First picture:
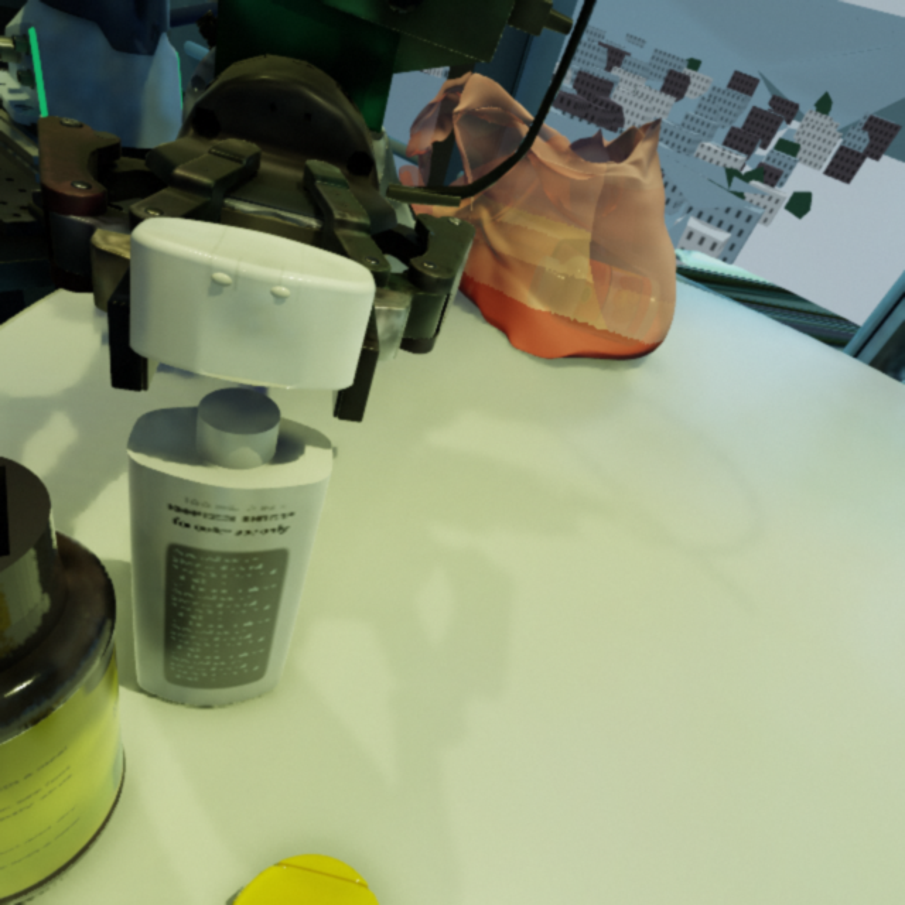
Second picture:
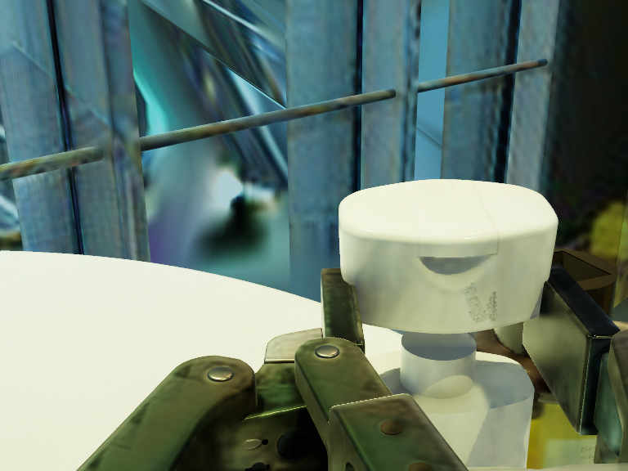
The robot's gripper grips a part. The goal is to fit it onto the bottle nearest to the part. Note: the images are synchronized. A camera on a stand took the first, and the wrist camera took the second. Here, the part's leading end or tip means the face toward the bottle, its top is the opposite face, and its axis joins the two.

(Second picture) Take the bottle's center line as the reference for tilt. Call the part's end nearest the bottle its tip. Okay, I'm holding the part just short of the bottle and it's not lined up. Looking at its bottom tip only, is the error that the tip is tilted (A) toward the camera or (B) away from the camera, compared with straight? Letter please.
B
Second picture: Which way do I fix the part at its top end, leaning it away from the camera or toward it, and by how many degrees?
Away from the camera, 8°
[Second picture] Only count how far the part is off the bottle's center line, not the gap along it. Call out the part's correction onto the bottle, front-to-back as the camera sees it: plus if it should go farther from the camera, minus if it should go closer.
+2.7 mm
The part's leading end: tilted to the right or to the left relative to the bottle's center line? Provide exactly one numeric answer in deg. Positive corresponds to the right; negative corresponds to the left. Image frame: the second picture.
-1
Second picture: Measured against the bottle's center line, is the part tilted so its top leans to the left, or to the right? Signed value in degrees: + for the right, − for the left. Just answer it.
1
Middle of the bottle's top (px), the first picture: (240, 410)
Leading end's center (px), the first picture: (249, 355)
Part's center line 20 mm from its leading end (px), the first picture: (260, 265)
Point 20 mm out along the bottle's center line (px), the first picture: (248, 334)
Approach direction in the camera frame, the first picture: [-0.29, 0.76, 0.59]
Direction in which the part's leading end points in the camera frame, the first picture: [-0.27, 0.84, 0.47]
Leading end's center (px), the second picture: (440, 295)
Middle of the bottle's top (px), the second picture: (438, 341)
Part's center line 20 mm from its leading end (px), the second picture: (445, 219)
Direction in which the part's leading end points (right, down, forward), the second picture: [0.03, 0.88, 0.48]
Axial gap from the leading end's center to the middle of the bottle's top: 1.33 cm
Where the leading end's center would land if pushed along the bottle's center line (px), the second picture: (438, 346)
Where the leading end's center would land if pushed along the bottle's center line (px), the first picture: (243, 403)
